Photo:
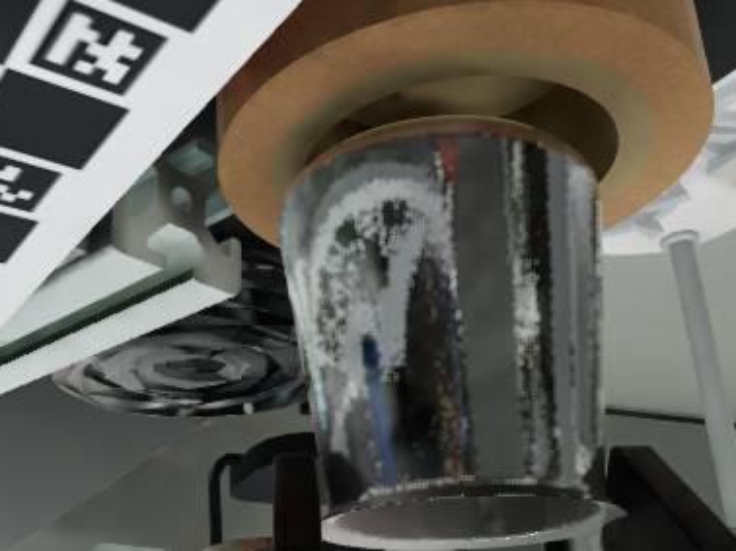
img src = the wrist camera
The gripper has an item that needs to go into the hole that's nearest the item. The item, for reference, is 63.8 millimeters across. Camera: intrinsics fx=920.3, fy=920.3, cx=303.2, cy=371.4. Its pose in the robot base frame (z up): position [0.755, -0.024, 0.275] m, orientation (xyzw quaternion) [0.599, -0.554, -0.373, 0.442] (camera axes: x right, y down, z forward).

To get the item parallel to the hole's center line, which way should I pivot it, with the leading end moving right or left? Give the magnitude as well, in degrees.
left, 1°

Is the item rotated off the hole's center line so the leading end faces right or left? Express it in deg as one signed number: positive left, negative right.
-1

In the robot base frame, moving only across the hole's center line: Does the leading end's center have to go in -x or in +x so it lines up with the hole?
-x

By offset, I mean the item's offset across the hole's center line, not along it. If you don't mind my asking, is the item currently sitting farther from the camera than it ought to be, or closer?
closer

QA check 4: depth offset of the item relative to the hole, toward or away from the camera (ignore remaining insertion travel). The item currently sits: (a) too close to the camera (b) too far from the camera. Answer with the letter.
a

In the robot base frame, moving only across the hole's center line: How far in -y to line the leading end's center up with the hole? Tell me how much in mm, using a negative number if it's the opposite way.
+6.5

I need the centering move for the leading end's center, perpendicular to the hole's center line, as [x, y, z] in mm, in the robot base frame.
[-2.8, -6.5, 0.0]

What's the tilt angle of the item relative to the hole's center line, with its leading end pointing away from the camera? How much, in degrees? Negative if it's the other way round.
+1

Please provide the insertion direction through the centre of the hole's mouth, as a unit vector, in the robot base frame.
[0.00, 0.00, -1.00]

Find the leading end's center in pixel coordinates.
(433, 194)

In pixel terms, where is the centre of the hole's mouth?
(457, 172)

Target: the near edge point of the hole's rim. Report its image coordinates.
(449, 77)

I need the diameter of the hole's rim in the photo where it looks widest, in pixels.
317 px

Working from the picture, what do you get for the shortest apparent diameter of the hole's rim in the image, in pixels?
163 px

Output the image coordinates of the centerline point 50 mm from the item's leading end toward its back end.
(451, 431)

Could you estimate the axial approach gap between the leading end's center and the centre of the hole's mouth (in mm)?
6.9 mm

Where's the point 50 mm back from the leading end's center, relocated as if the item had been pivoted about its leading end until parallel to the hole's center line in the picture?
(457, 431)

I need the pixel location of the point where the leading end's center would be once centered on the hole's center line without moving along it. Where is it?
(460, 201)

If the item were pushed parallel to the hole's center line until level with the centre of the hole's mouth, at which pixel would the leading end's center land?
(430, 164)
